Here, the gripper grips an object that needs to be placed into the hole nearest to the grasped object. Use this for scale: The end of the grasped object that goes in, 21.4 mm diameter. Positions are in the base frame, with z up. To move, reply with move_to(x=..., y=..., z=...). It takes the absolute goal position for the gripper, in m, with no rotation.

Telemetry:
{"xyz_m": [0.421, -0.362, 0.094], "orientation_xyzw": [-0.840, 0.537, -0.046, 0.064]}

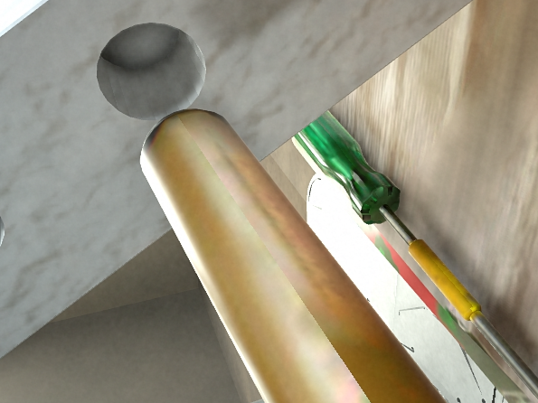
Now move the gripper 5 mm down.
move_to(x=0.421, y=-0.362, z=0.089)
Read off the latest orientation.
[-0.840, 0.537, -0.046, 0.064]
